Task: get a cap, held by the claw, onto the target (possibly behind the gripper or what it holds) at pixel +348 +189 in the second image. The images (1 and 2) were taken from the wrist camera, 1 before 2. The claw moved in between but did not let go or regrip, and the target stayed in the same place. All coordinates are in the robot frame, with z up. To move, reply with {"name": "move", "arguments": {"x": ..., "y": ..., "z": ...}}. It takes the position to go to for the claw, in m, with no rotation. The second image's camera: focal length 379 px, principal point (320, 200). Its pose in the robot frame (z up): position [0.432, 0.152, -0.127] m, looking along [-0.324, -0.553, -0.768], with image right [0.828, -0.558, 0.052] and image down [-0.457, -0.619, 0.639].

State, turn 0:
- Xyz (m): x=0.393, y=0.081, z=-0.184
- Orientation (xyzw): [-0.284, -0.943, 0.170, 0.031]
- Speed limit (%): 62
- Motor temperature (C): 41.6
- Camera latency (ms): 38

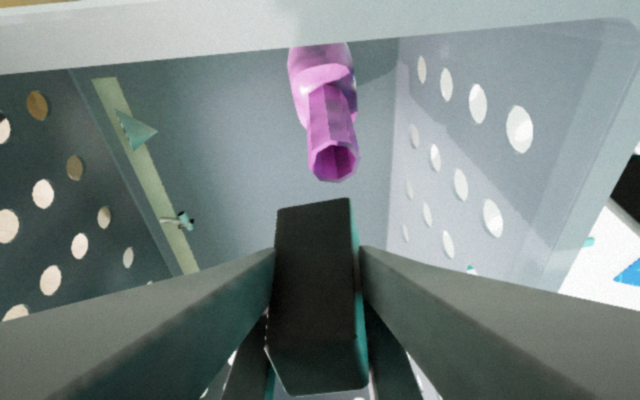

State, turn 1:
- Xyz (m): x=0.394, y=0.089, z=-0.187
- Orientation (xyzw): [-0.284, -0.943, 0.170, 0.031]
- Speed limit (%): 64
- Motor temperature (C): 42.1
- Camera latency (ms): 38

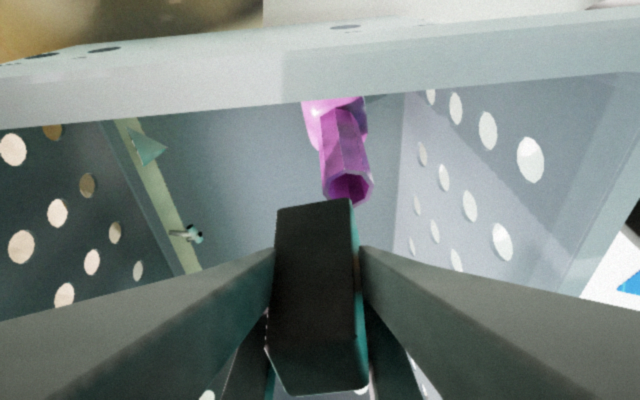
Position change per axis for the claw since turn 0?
x=0.001, y=0.008, z=-0.003
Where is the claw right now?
x=0.394, y=0.089, z=-0.187
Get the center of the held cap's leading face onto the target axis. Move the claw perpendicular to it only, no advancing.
{"name": "move", "arguments": {"x": 0.403, "y": 0.087, "z": -0.187}}
